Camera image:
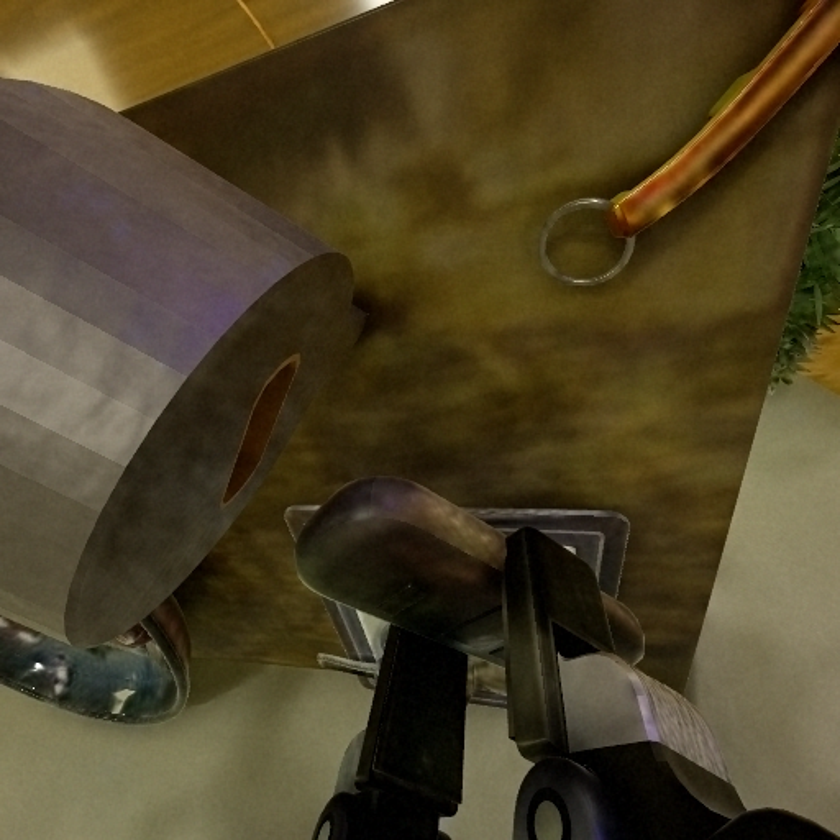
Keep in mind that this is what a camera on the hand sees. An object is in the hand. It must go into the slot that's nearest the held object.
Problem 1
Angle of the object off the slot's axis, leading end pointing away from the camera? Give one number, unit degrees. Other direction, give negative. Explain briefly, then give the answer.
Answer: If it were straight, the object would be seen about 91° from end-on
It's seen about 104° from end-on
Its tail end leans 104 - 91 = 13° farther from the camera, so its leading end points closer to the camera
So: -13
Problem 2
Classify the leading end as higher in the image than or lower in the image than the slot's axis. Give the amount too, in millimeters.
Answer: 8.9 mm lower
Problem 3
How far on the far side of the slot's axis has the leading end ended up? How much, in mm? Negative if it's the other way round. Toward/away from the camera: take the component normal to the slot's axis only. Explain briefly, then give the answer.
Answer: Leading end at (314, 518), slot at (258, 436)
Gap along the axis ≈ 18.9 mm
Pushed straight in, it lands at (224, 471)
Its miss has a component of 8.7 px closer to the camera
Scale that way ≈ 1.16 px/mm
Offset = 8.7 / 1.16 = 7.5 mm
So: -7.5
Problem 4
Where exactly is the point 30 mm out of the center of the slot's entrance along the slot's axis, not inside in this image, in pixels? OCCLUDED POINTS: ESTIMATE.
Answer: (379, 502)
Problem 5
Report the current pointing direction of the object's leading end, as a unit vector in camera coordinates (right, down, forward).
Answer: [-0.78, -0.52, -0.35]
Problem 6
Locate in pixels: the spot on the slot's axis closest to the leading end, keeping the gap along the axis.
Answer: (336, 478)
